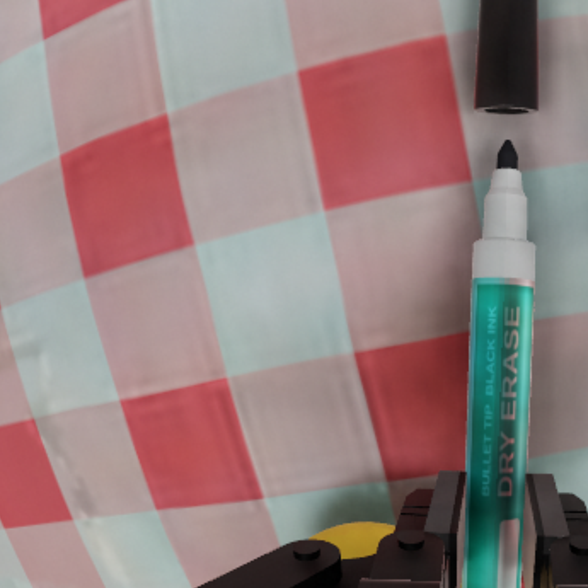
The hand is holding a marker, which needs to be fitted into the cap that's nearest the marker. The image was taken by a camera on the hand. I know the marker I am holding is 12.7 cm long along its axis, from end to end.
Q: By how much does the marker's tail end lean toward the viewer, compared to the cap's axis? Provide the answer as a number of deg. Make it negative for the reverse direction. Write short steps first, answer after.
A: If it were straight, the marker would be seen about 85° from end-on
It's seen about 71° from end-on
Its tail end leans 85 - 71 = 14° toward the viewer, so its leading end points away from the viewer
Answer: 14
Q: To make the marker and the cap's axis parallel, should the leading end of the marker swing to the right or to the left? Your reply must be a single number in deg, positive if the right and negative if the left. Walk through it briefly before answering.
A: Leading end at (508, 140)
50 mm back along its center line: (501, 340)
If it were straight, that would be at (502, 335)
The difference has a component of 1.3 px to the left
At about 4.02 px/mm, that's 1.3 / 4.02 = 0.3 mm
Its tail end leans asin(0.3 / 50) = 0° that way
Answer: 0
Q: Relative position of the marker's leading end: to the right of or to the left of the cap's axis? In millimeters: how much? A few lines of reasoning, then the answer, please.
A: Leading end at (508, 140), cap at (506, 110)
Gap along the axis ≈ 7.8 mm
Pushed straight in, it lands at (508, 109)
Its miss has a component of 2.3 px to the right
Scale that way ≈ 4.06 px/mm
Offset = 2.3 / 4.06 = 0.6 mm
Answer: Right, 0.6 mm
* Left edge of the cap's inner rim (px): (484, 110)
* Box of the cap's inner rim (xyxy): [484, 108, 528, 113]
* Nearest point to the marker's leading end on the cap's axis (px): (505, 141)
